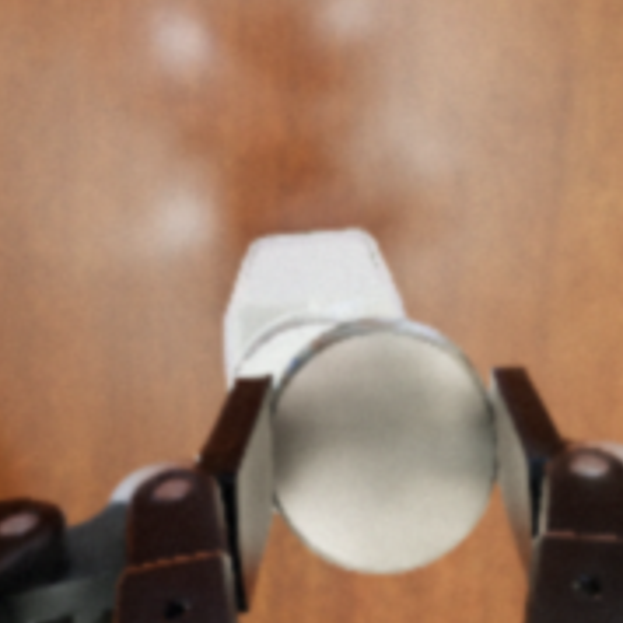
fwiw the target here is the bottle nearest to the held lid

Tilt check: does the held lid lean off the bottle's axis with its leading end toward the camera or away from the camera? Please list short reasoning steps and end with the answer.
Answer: If it were straight, the held lid would be seen about 25° from end-on
It's seen about 12° from end-on
Its back end leans 25 - 12 = 13° toward the camera, so its leading end points away from the camera
Final answer: Away
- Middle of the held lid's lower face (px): [380, 433]
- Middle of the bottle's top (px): [321, 427]
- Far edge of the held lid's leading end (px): [396, 555]
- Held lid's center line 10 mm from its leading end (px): [381, 446]
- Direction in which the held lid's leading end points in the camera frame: [0.00, 0.13, 0.99]
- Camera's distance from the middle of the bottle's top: 16.7 cm
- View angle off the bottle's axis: 24°
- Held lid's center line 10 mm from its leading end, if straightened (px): [386, 457]
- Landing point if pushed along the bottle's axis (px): [377, 419]
